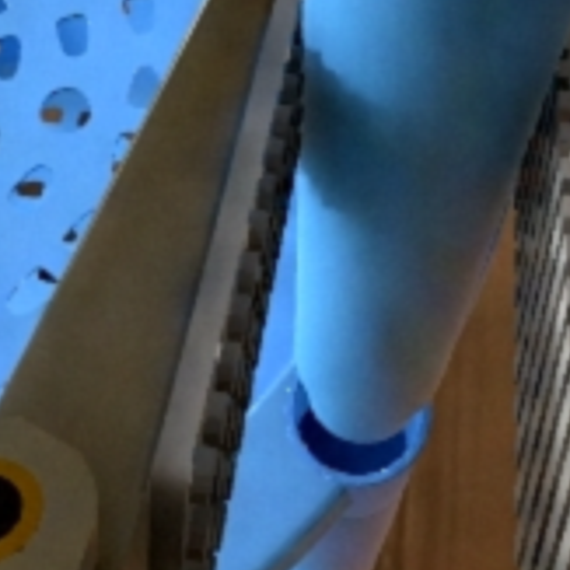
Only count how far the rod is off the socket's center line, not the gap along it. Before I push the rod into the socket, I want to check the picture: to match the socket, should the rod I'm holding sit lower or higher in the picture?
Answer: lower
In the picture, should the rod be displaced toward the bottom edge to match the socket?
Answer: Yes
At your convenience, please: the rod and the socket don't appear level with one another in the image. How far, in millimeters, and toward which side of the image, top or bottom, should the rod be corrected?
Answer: Toward the bottom, 1.9 mm
